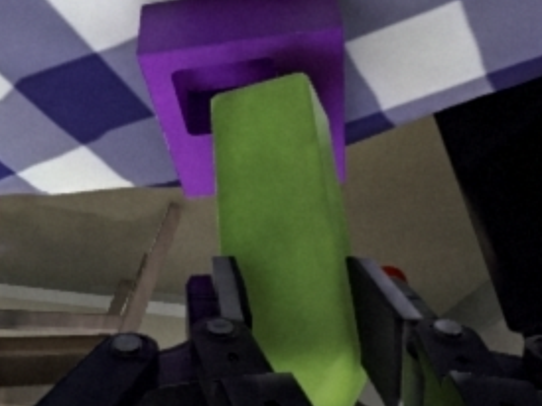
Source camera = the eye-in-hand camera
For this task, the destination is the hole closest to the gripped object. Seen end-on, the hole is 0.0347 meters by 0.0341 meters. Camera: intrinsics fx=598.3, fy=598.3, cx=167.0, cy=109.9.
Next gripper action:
Tilt the gripped object's tail end 11° towards the camera, pivoting on its leading end. Roll it 13° clockwise, as seen from its tail end. Move the gripped object 13.6 mm left and 3.2 mm away from the camera. Then push it straight in.
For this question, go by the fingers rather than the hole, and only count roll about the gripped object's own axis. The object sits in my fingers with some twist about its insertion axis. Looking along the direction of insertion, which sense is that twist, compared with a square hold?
Counterclockwise
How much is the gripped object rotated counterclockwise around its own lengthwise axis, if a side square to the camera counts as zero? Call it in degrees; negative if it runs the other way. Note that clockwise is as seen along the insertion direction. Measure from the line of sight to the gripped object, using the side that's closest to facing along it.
14
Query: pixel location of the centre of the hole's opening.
(228, 99)
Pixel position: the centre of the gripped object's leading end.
(269, 103)
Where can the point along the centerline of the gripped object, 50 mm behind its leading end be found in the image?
(288, 251)
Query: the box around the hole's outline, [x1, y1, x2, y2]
[168, 56, 282, 136]
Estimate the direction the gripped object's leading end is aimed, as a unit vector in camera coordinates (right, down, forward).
[-0.02, -0.85, 0.52]
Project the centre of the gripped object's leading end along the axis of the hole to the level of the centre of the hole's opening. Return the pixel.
(268, 89)
